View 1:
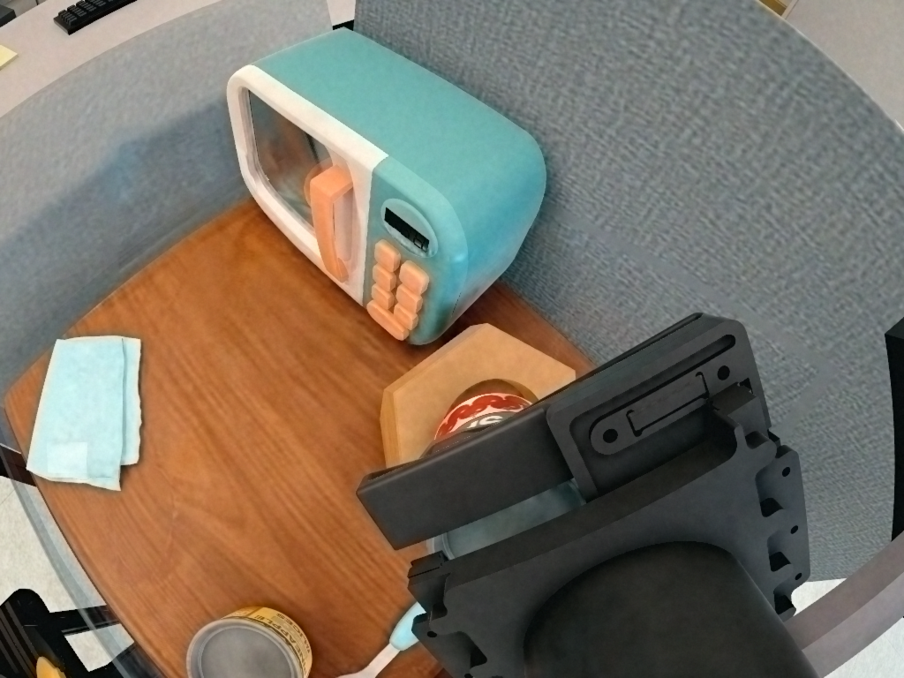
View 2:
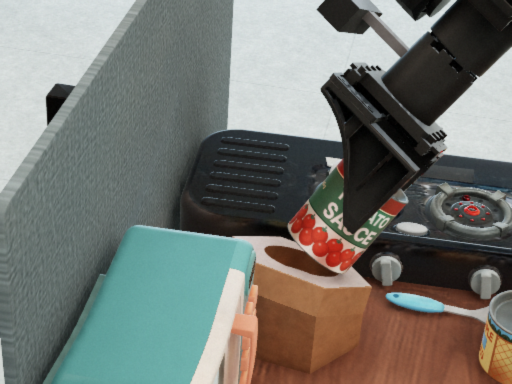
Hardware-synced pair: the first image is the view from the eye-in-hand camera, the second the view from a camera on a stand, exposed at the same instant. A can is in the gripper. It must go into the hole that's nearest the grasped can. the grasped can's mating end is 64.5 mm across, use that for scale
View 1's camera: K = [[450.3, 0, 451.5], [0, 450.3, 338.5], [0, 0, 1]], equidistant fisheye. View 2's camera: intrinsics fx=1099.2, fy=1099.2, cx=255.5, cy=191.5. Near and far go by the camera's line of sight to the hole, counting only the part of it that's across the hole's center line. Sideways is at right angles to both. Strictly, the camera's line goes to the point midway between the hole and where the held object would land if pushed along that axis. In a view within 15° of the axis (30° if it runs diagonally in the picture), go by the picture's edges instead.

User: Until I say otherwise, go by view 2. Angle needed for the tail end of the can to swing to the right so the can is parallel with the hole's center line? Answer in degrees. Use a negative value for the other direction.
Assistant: -21.3
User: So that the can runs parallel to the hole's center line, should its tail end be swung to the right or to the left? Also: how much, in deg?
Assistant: 21.3° left
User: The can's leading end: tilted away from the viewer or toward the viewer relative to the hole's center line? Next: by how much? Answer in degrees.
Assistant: 3.5° away
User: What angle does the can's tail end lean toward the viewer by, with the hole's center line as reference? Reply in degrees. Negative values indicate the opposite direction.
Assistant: 3.5
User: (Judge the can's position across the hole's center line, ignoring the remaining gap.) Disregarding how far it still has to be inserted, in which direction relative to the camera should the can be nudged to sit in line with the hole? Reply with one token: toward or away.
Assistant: away
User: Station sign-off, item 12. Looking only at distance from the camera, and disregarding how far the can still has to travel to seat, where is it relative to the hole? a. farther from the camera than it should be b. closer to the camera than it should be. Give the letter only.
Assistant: b
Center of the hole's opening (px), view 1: (497, 438)
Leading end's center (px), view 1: (494, 451)
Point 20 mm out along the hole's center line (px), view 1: (513, 444)
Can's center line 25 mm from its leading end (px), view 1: (500, 472)
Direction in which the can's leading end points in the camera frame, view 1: [-0.02, -0.16, 0.99]
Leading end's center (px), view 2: (316, 248)
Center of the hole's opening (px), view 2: (301, 260)
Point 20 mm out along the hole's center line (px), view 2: (308, 239)
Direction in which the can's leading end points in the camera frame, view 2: [-0.61, 0.74, 0.27]
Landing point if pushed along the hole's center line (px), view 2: (311, 264)
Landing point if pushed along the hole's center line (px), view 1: (483, 446)
